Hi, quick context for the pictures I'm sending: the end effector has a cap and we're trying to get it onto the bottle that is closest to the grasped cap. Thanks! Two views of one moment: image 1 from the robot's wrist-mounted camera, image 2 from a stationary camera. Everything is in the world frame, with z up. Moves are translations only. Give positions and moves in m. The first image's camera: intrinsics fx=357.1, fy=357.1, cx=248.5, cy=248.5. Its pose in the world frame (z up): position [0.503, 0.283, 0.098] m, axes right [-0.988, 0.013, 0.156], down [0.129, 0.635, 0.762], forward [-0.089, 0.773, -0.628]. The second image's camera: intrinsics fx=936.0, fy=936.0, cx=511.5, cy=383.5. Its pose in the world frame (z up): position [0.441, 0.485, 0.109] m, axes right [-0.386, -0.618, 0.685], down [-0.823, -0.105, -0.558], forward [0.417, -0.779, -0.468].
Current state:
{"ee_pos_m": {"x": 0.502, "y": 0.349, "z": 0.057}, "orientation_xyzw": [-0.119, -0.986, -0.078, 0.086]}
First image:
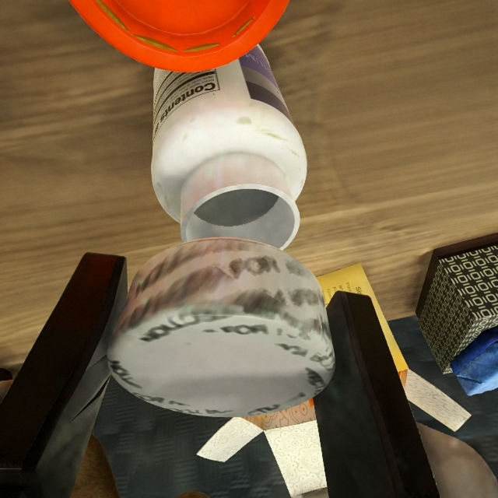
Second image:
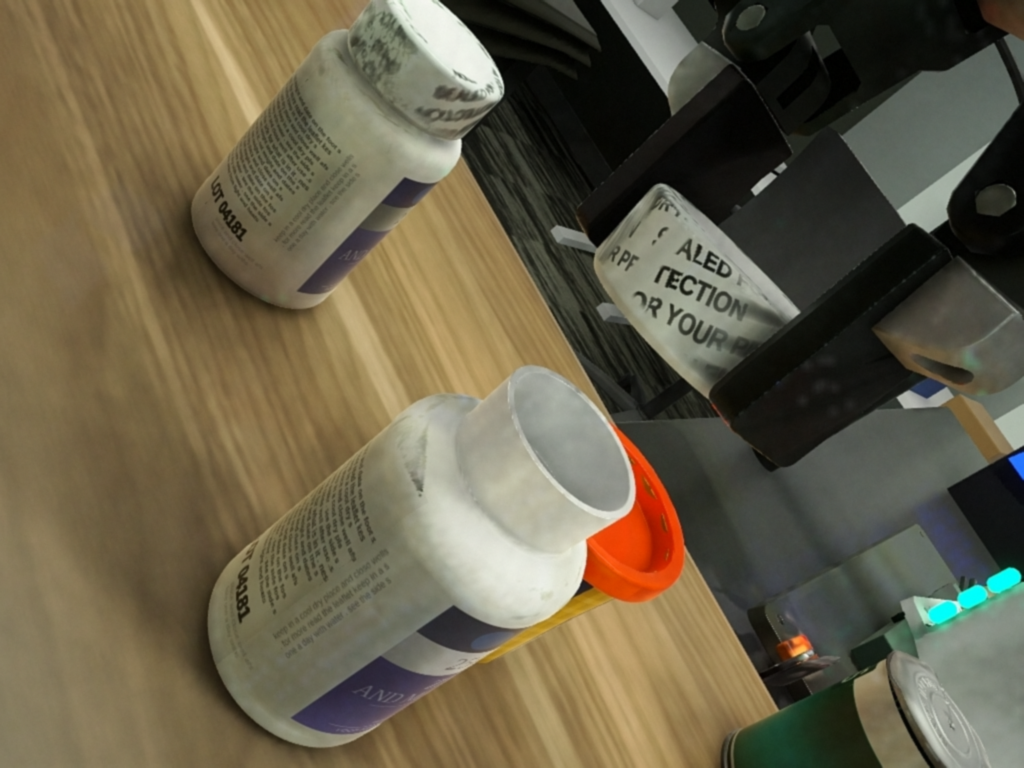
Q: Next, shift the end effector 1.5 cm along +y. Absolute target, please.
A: {"x": 0.502, "y": 0.364, "z": 0.057}
